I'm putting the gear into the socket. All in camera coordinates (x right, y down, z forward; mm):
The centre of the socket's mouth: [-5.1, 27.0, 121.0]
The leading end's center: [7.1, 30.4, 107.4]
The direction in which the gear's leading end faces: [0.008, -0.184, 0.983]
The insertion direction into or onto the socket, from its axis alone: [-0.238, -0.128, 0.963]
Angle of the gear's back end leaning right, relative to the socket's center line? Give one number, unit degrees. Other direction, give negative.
-14
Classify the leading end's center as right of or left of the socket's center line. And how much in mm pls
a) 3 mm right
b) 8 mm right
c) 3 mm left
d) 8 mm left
b
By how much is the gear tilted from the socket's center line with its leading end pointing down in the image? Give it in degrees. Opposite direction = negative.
-3
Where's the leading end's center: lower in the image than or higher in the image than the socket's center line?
lower
